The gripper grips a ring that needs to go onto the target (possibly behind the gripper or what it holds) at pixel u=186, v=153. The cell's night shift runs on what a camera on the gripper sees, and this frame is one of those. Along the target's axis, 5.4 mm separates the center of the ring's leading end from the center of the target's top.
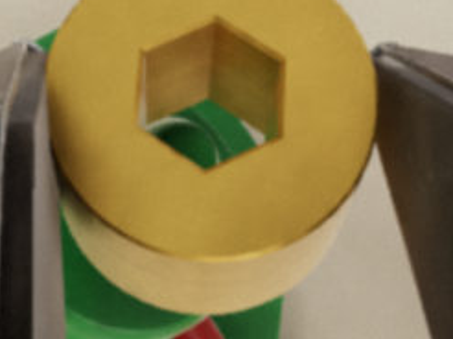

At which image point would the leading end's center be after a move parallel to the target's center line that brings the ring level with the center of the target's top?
(182, 182)
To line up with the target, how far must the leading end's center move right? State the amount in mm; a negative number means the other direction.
0
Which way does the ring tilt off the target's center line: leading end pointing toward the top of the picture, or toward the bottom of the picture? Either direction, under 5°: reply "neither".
neither
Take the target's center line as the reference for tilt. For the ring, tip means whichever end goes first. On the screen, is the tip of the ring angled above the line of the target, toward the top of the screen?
No
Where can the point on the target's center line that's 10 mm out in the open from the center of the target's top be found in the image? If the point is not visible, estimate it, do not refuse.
(225, 118)
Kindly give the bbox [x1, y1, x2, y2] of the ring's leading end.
[56, 31, 350, 315]
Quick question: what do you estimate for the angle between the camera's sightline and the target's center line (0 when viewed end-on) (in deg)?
26.5°
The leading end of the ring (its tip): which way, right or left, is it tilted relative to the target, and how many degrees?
Right, 18.5°
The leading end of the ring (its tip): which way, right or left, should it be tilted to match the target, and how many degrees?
Left, 18.5°
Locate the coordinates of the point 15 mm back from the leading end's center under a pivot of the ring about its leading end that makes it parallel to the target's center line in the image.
(269, 109)
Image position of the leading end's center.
(203, 165)
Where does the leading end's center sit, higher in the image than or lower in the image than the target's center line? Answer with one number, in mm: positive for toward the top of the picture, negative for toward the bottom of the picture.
-3
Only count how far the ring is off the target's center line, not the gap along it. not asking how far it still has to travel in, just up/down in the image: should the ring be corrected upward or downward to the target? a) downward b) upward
b
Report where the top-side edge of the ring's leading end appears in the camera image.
(200, 31)
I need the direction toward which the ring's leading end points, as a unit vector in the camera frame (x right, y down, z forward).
[0.00, 0.51, 0.86]
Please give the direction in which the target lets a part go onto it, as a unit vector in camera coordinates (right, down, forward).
[-0.32, 0.46, 0.83]
